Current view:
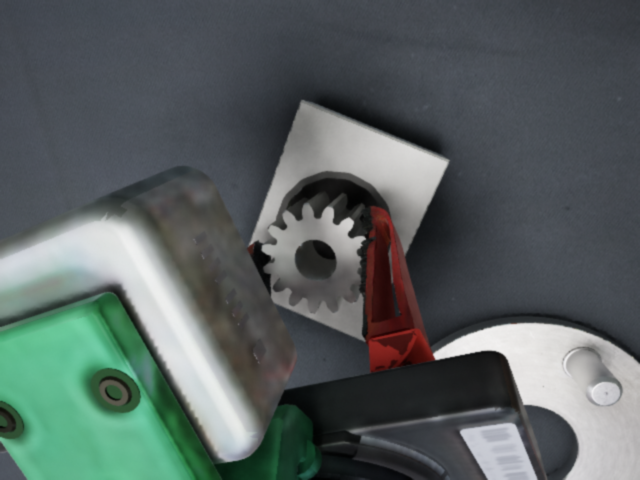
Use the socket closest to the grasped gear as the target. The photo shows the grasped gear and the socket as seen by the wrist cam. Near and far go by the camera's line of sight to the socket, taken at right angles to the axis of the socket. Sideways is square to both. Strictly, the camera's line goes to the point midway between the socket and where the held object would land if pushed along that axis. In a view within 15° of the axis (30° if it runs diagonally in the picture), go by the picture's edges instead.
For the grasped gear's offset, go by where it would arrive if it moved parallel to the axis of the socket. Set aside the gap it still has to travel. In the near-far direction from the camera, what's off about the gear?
It's too far from the camera.
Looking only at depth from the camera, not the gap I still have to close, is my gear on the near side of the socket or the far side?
It's on the far side.
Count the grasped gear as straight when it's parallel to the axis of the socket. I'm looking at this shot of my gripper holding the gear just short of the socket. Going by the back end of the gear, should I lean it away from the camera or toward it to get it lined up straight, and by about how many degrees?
Toward the camera, 4°
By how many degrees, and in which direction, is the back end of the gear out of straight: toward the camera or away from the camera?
4°, away from the camera
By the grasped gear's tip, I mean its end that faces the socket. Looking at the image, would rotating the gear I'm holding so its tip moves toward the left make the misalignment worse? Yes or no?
No
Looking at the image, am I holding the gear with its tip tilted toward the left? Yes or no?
No
